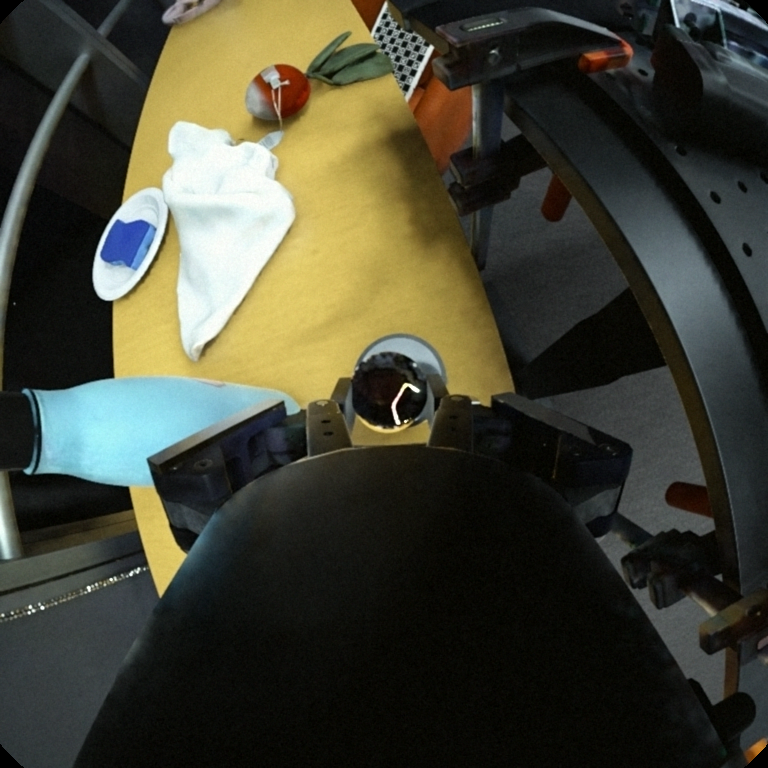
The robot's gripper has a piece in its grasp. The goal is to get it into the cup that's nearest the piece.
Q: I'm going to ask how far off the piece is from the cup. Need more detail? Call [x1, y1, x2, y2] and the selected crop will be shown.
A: [280, 250, 530, 500]
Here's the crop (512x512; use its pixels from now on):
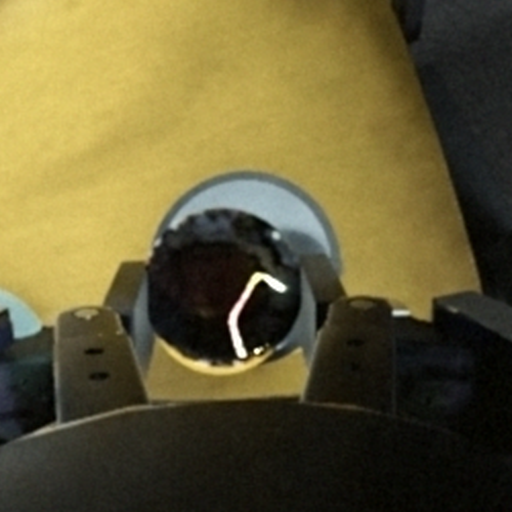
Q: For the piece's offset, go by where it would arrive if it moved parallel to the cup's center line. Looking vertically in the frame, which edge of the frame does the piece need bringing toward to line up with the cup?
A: The top edge
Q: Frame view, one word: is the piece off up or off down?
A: down
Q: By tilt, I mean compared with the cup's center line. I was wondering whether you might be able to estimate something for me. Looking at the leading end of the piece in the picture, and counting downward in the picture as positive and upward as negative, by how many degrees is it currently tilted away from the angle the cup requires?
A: +5°
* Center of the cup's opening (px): (243, 267)
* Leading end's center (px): (219, 304)
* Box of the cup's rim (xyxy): [158, 181, 331, 355]
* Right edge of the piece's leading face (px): (289, 305)
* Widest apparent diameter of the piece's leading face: 140 px
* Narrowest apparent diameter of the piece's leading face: 138 px
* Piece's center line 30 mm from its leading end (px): (223, 286)
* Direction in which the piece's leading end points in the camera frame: [-0.02, 0.17, 0.99]
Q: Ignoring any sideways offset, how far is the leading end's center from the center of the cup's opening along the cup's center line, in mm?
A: Unclear from nearly end-on: about 5 to 27 mm. A look from the side would help.
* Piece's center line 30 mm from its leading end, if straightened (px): (190, 297)
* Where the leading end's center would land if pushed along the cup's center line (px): (234, 307)
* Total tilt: 15 degrees
